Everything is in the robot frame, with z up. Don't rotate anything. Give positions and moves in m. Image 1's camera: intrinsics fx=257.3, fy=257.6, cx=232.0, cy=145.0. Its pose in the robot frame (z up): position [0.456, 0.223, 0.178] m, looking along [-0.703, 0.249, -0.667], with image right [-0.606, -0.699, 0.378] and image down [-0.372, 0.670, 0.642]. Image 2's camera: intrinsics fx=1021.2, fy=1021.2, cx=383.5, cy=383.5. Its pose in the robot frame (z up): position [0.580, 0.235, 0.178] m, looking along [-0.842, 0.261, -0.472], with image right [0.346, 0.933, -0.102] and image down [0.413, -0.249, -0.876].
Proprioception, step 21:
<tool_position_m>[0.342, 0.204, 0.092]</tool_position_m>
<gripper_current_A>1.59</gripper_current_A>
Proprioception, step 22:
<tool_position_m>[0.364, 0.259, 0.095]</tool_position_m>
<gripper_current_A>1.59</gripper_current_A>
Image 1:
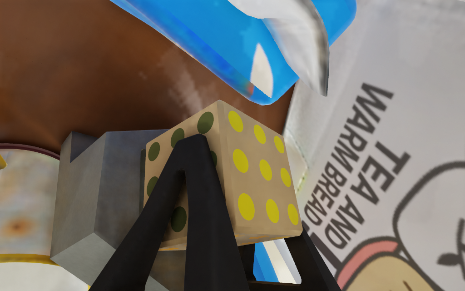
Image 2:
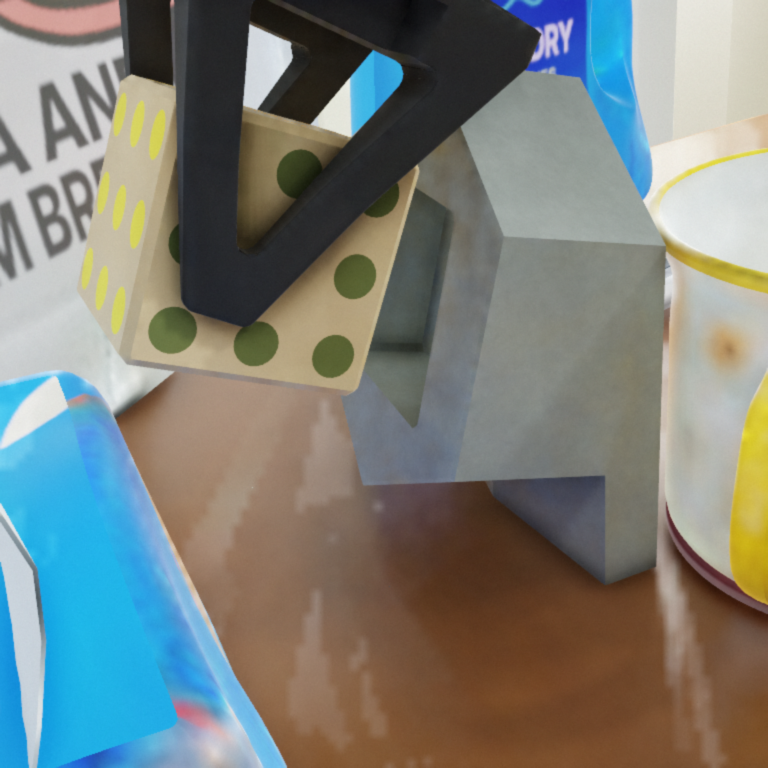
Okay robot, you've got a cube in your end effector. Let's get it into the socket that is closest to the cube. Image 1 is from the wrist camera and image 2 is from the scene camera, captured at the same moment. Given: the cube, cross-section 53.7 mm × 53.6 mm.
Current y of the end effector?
0.259
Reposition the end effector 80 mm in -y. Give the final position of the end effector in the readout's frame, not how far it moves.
[0.364, 0.179, 0.095]
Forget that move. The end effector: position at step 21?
[0.342, 0.204, 0.092]
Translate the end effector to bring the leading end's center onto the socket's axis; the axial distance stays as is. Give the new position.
[0.352, 0.256, 0.083]
